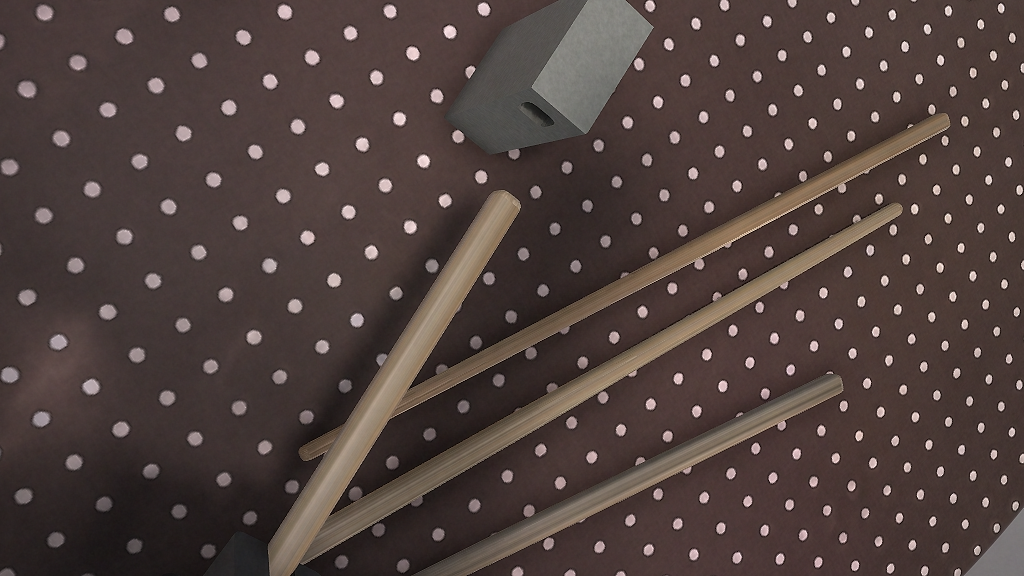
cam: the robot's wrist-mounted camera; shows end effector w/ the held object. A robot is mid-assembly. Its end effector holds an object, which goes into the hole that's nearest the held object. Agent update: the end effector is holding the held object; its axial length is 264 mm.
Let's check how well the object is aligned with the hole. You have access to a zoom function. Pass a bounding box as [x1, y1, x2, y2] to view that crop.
[420, 80, 670, 330]
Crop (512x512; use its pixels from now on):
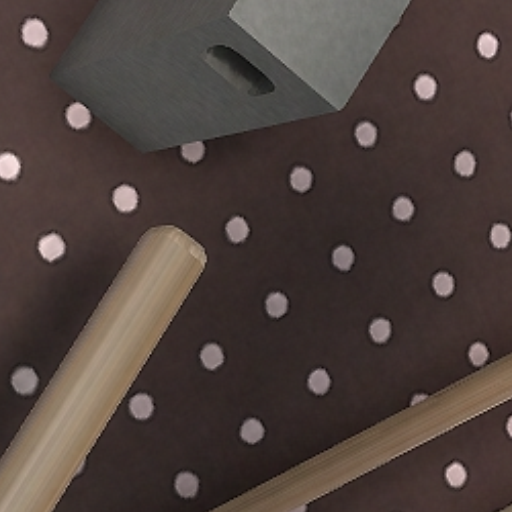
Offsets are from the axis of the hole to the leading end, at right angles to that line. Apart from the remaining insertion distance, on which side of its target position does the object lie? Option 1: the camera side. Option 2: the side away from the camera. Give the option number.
1
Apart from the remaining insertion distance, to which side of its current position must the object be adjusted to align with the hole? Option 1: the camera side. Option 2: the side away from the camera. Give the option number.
2
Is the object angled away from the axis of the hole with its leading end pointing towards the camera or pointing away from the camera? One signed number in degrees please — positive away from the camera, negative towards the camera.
0
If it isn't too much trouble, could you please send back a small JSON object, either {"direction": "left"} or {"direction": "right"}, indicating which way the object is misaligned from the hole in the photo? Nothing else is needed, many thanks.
{"direction": "right"}
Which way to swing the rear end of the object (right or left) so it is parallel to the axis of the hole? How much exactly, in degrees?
0°
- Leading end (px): (182, 236)
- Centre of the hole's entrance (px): (237, 70)
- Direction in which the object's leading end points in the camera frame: [0.51, -0.84, 0.20]
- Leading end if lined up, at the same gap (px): (134, 230)
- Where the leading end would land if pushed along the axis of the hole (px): (288, 70)
